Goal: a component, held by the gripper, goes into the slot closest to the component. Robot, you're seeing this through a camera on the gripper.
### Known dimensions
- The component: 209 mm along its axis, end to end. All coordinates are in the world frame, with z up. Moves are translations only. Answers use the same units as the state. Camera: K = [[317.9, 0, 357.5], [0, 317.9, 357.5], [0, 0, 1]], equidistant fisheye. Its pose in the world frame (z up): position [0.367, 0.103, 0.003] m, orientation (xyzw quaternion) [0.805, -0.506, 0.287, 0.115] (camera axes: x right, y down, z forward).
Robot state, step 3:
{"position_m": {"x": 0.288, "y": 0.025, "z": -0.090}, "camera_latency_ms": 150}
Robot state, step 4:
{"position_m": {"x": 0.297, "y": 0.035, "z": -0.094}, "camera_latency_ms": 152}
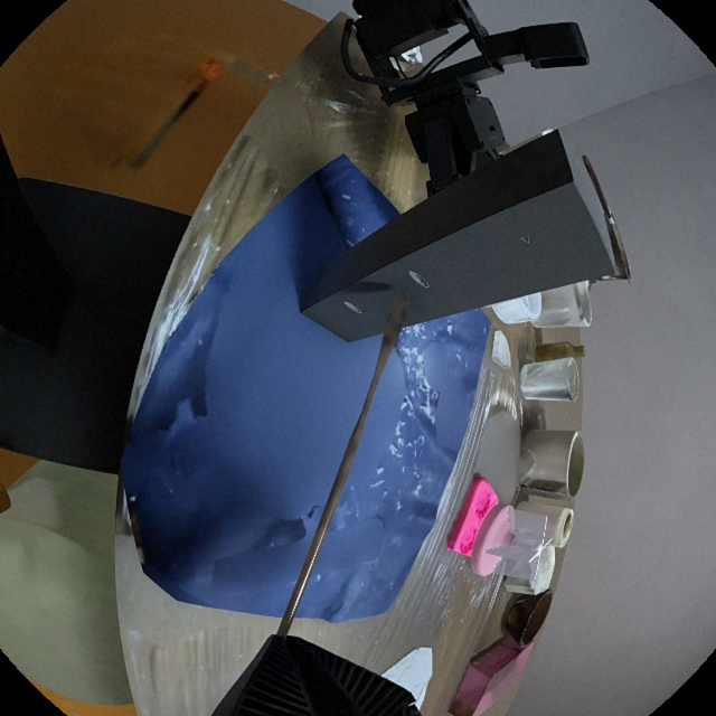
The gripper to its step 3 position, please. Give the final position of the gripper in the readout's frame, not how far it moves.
{"x": 0.288, "y": 0.025, "z": -0.090}
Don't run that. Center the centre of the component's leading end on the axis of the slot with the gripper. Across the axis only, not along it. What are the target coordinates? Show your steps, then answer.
Now at {"x": 0.297, "y": 0.035, "z": -0.094}
Move by {"x": 0.000, "y": 0.000, "z": 0.008}
x: 0.297 + 0.000 = 0.297
y: 0.035 + 0.000 = 0.035
z: -0.094 + 0.008 = -0.086
So: {"x": 0.297, "y": 0.035, "z": -0.086}
